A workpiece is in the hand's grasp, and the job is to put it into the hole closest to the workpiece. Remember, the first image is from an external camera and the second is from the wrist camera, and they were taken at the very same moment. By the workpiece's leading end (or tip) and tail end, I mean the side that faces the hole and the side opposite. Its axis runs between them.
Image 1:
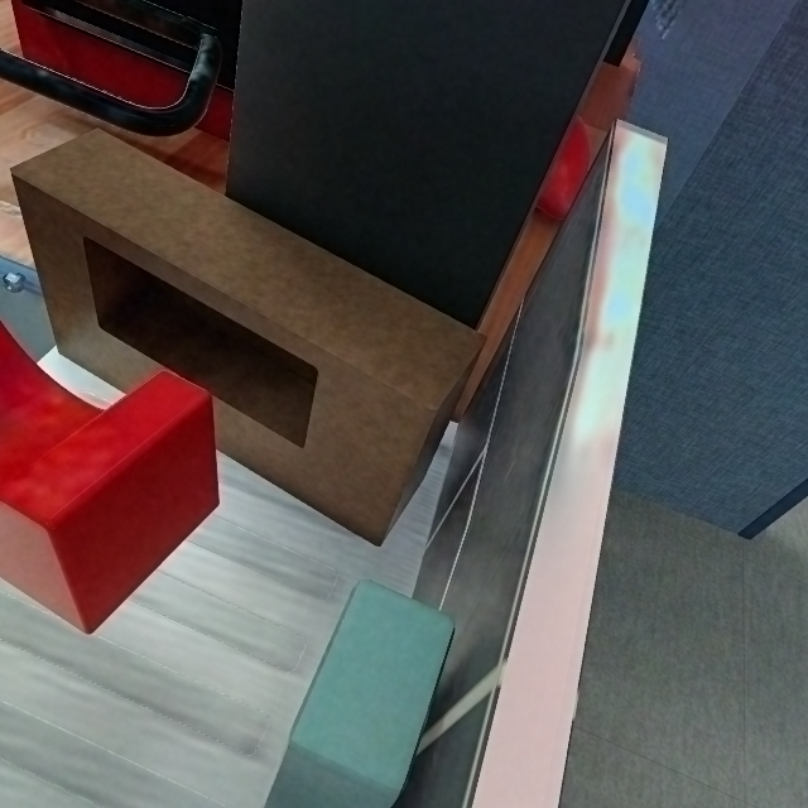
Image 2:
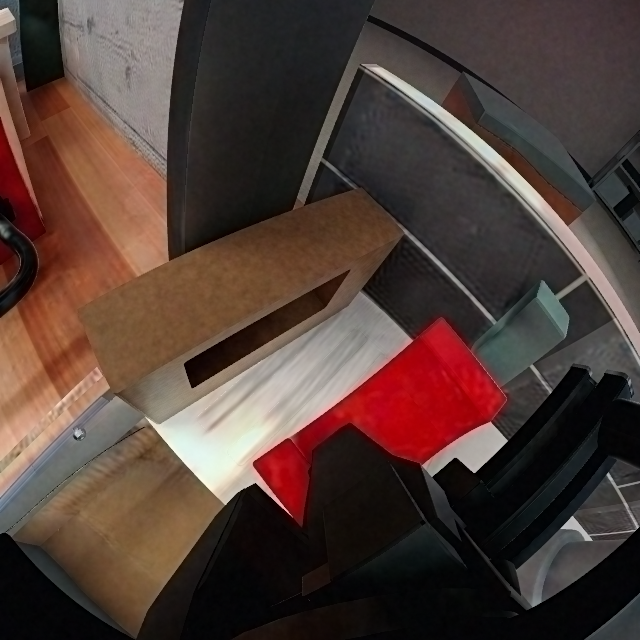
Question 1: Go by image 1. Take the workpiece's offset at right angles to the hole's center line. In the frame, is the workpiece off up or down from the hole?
up

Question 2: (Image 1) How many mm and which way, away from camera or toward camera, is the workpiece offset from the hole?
14.2 mm toward the camera.

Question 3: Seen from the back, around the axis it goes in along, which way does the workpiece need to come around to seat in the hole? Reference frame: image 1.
Clockwise

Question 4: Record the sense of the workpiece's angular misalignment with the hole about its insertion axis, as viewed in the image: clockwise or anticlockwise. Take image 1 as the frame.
anticlockwise

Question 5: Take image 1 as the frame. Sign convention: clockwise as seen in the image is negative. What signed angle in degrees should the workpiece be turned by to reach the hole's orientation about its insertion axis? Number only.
-7

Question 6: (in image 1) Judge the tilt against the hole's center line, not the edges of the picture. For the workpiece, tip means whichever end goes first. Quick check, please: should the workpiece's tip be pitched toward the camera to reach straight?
Yes

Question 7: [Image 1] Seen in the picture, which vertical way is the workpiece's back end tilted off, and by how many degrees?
Up, 3°

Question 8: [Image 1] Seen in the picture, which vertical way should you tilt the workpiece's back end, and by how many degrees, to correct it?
Down, 3°

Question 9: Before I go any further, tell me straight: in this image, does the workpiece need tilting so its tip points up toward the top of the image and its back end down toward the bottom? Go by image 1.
Yes
